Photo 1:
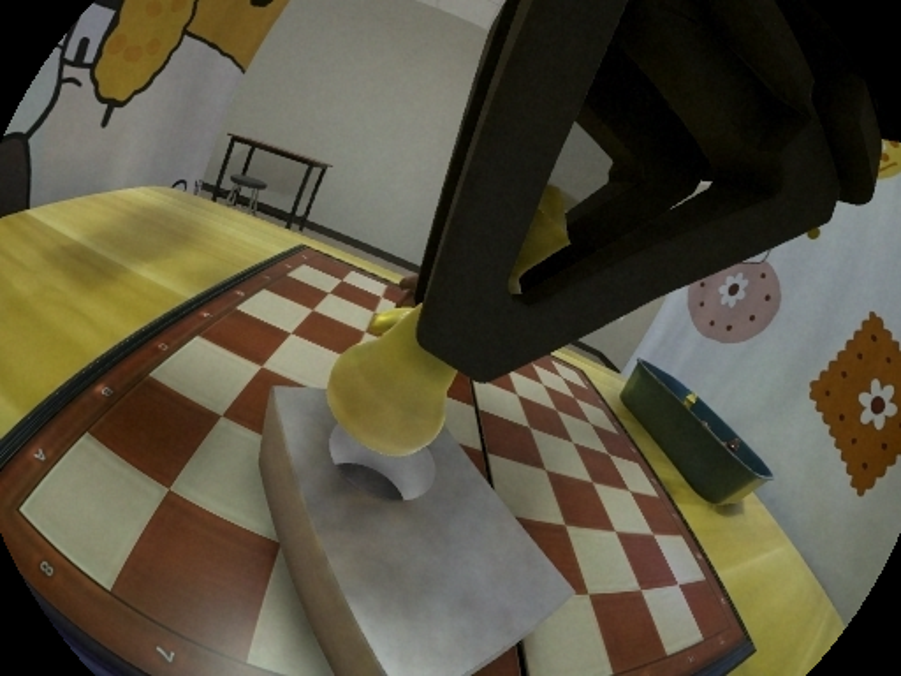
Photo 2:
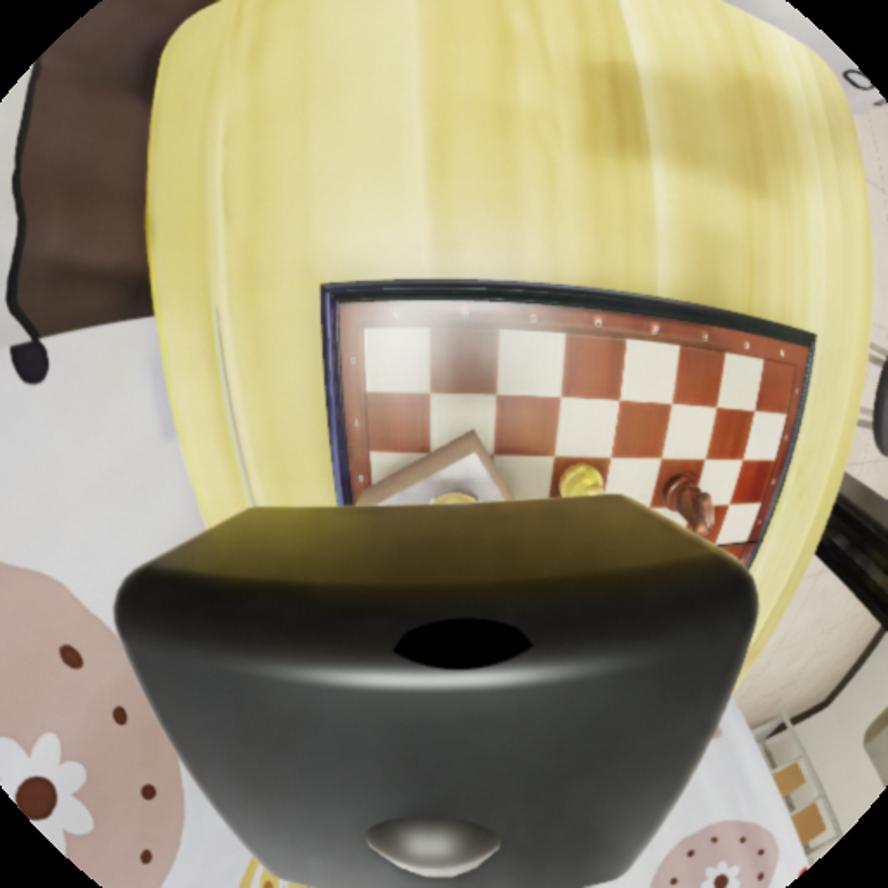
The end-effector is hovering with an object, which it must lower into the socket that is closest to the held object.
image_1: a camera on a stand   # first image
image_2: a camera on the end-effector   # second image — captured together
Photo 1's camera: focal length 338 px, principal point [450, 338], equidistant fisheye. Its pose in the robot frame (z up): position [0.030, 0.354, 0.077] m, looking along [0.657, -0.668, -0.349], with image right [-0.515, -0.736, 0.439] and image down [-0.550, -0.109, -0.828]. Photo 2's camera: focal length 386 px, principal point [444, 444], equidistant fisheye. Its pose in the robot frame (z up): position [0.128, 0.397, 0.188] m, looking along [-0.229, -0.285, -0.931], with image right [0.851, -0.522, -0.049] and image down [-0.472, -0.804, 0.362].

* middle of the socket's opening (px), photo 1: [384, 454]
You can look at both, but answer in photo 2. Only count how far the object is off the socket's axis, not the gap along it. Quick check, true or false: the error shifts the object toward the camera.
True
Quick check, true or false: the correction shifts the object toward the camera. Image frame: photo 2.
False
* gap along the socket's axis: 12 mm
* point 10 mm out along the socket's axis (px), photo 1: [399, 425]
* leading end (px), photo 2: [455, 512]
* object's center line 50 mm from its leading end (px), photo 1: [533, 217]
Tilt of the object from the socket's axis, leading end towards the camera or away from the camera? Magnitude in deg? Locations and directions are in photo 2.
towards, 12°
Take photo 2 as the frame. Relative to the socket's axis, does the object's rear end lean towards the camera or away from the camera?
away
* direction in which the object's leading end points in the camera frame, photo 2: [0.04, -0.54, 0.84]
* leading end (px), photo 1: [376, 410]
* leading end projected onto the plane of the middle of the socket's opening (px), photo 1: [360, 446]
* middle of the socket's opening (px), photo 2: [455, 510]
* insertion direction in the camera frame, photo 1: [-0.44, 0.83, 0.35]
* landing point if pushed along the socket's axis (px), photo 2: [455, 500]
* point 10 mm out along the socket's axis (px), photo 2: [455, 521]
